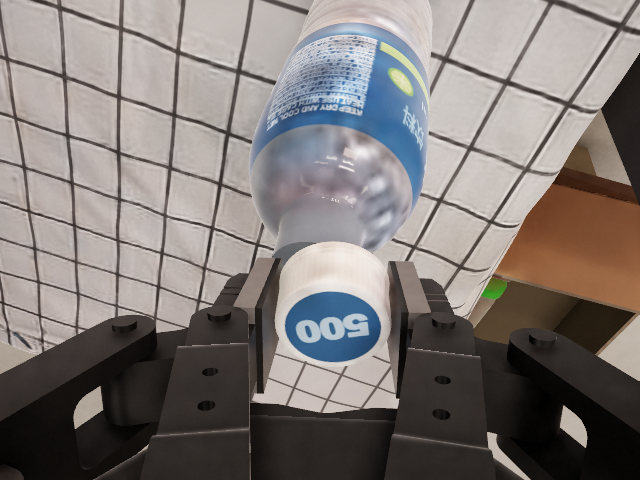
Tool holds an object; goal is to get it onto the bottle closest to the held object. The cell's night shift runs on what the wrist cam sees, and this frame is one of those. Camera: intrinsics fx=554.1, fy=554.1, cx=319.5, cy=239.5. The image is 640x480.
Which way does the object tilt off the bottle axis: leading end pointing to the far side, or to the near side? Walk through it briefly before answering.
Leading end at (334, 286)
10 mm back along its center line: (333, 310)
If it were straight, that would be at (329, 313)
The difference has a component of 4.0 px to the near side
At about 2.36 px/mm, that's 4.0 / 2.36 = 1.7 mm
Its back end leans asin(1.7 / 10) = 10° that way, so its leading end points to the far side
=> Far side
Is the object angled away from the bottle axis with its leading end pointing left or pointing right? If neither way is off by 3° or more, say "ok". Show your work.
Leading end at (334, 286)
10 mm back along its center line: (333, 310)
If it were straight, that would be at (329, 313)
The difference has a component of 3.4 px right
At about 3.72 px/mm, that's 3.4 / 3.72 = 0.9 mm
Its back end leans asin(0.9 / 10) = 5° that way, so its leading end points left
=> Left
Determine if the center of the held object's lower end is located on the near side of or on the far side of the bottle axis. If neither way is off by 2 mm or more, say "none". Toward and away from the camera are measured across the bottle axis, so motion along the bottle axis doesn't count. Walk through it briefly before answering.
Leading end at (334, 286), bottle at (311, 273)
Gap along the axis ≈ 6.1 mm
Pushed straight on, it lands at (337, 271)
Its miss has a component of 7.4 px to the near side
Scale that way ≈ 2.33 px/mm
Offset = 7.4 / 2.33 = 3.2 mm
=> Near side
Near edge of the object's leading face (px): (343, 241)
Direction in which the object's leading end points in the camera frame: [0.04, -0.56, 0.82]
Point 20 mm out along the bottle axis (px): (298, 326)
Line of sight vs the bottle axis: 48°
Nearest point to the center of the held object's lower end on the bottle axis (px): (307, 288)
